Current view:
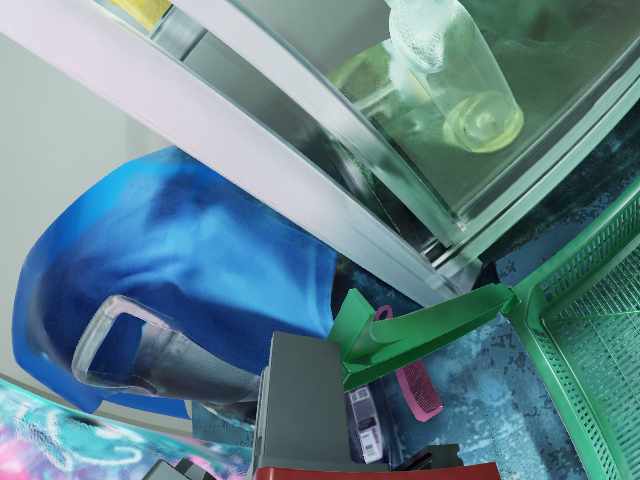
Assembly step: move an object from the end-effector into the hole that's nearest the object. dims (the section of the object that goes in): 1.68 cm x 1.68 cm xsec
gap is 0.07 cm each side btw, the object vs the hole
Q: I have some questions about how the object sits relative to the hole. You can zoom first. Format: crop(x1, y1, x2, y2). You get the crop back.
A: crop(440, 230, 540, 330)
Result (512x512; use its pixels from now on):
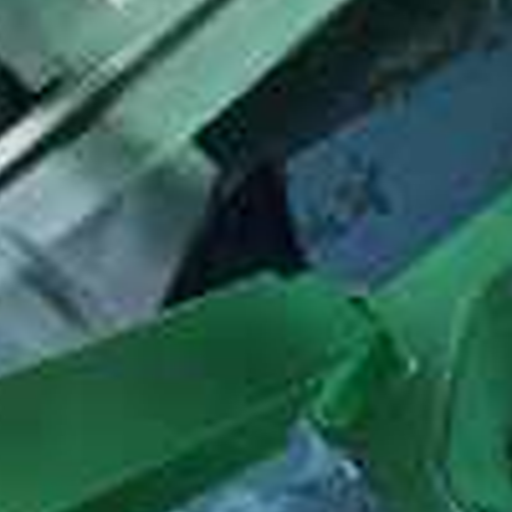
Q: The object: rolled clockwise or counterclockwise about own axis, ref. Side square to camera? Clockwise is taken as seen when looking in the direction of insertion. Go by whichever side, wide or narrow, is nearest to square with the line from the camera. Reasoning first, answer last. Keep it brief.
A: Across its bottom, its midline runs from (287, 303) to (356, 368)
Square to the camera, that would run from (301, 290) to (341, 381)
So it's rolled about 25° counterclockwise
Answer: counterclockwise
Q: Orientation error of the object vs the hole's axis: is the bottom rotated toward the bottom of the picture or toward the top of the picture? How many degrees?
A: 23 degrees up
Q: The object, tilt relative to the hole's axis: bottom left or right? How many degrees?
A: 19 degrees right
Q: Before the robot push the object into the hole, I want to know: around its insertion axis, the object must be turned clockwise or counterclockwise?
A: Clockwise
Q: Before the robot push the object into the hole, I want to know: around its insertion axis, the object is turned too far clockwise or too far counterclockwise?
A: Too far counterclockwise
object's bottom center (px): (321, 335)
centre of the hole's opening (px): (341, 360)
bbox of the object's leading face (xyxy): [261, 265, 384, 405]
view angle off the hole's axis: 22 degrees
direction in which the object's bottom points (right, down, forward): [0.82, -0.07, 0.56]
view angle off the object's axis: 27 degrees
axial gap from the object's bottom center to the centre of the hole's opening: 18.5 mm
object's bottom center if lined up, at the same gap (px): (317, 327)
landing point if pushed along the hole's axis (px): (345, 367)
